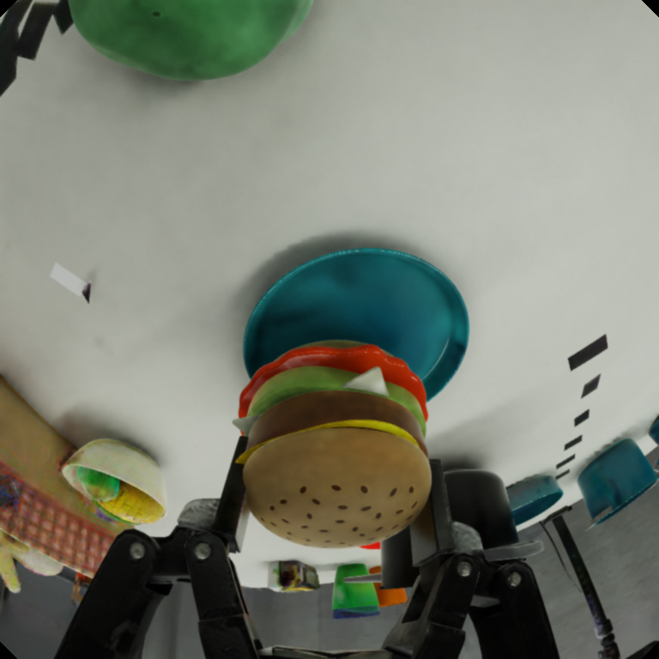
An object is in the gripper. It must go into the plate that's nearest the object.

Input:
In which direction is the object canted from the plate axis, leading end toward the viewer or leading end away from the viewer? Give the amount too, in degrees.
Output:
4.2° away
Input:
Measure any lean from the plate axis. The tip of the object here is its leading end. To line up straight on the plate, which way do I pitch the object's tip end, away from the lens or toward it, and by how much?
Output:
Toward the lens, 4.2°
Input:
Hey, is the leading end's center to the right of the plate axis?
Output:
no
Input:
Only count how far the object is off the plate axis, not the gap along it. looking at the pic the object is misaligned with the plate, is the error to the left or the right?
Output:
to the left
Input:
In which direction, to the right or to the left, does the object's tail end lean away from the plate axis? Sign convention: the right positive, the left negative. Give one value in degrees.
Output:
-2.2
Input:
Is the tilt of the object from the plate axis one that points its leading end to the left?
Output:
no
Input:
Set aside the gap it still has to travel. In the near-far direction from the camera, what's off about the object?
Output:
It's too far from the camera.
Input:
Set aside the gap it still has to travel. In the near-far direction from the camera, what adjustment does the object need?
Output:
Move it nearer the camera.
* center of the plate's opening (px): [360, 359]
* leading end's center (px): [335, 402]
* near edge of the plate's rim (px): [348, 253]
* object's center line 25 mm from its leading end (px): [337, 447]
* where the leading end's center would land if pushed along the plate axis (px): [334, 390]
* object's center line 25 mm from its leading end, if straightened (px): [340, 449]
